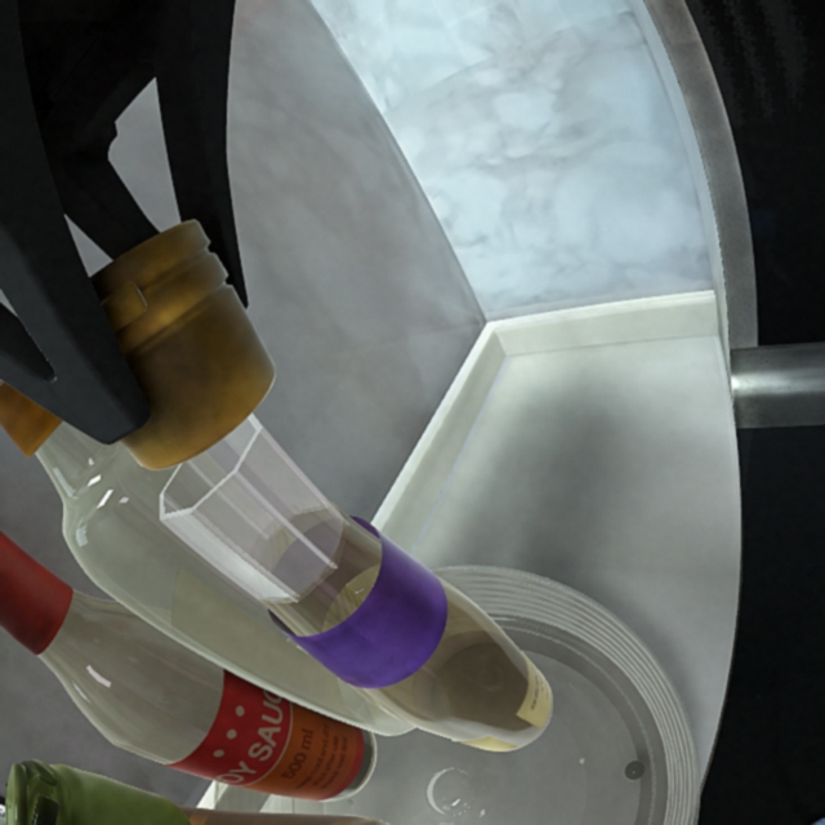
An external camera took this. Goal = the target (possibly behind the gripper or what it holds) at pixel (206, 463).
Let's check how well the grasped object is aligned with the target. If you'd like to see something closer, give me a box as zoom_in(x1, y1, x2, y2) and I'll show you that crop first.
zoom_in(10, 220, 390, 600)
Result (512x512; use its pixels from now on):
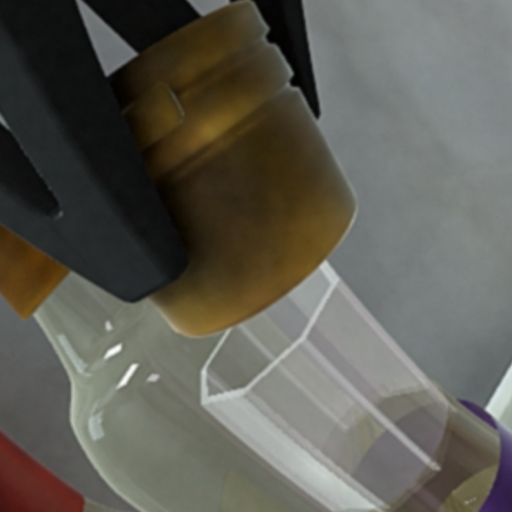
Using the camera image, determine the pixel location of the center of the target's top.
[263, 328]
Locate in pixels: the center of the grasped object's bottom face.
[261, 257]
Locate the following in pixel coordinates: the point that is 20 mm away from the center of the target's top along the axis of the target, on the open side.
[171, 221]
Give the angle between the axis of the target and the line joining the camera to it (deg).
72°
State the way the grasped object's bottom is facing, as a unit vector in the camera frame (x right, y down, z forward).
[0.32, 0.77, 0.56]
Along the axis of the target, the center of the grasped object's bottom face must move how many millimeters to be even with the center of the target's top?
6.7 mm
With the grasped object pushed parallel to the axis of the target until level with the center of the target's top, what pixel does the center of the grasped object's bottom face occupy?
[289, 289]
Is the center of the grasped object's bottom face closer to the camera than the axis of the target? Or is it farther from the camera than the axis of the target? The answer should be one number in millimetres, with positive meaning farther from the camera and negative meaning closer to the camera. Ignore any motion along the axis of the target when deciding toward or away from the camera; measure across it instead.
+4.3
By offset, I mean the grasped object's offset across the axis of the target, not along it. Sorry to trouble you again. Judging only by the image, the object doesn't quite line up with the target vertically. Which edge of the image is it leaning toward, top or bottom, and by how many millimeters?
Top, 6.7 mm
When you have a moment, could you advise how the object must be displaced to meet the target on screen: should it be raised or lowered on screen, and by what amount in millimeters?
Lowered, 6.7 mm
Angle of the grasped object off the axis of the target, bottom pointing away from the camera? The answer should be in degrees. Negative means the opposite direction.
+6
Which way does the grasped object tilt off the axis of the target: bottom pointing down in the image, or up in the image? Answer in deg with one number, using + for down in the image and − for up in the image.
+5
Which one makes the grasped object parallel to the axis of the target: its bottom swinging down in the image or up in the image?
up
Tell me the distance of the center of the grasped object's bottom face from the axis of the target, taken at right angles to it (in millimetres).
8.0 mm
